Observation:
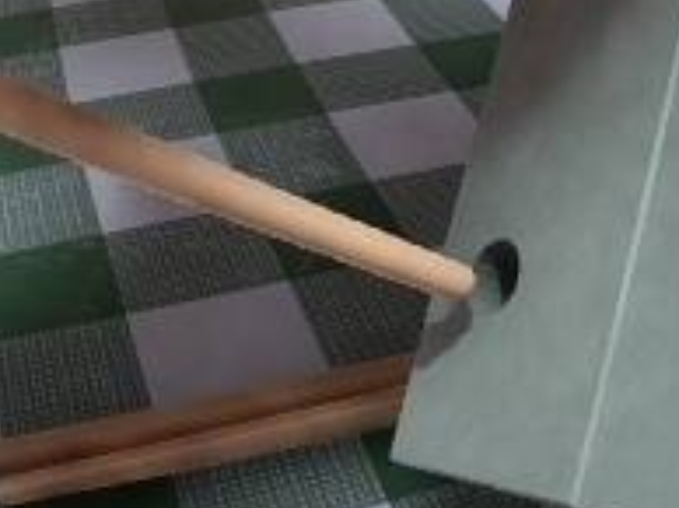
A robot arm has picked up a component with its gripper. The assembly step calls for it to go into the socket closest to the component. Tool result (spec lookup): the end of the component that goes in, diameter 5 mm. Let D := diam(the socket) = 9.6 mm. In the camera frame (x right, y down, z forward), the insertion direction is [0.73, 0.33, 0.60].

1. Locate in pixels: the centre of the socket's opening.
[492, 277]
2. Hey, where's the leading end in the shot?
[470, 287]
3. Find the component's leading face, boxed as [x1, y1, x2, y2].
[461, 269, 478, 305]
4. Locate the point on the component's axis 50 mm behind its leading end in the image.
[63, 128]
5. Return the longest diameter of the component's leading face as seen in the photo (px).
37 px
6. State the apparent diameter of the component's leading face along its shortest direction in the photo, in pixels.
13 px
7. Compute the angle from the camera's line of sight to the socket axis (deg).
54 degrees
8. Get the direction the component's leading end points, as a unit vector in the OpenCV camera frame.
[0.85, 0.36, 0.38]
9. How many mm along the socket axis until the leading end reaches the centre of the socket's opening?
2 mm
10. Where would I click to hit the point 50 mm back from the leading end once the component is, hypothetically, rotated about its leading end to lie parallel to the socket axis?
[77, 138]
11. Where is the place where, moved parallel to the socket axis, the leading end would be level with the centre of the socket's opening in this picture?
[485, 293]
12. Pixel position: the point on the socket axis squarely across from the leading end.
[477, 271]
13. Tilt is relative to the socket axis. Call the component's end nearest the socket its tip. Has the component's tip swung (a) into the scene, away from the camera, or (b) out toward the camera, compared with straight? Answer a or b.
b
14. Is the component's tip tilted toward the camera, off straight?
Yes.
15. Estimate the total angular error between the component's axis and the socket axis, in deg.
15 degrees
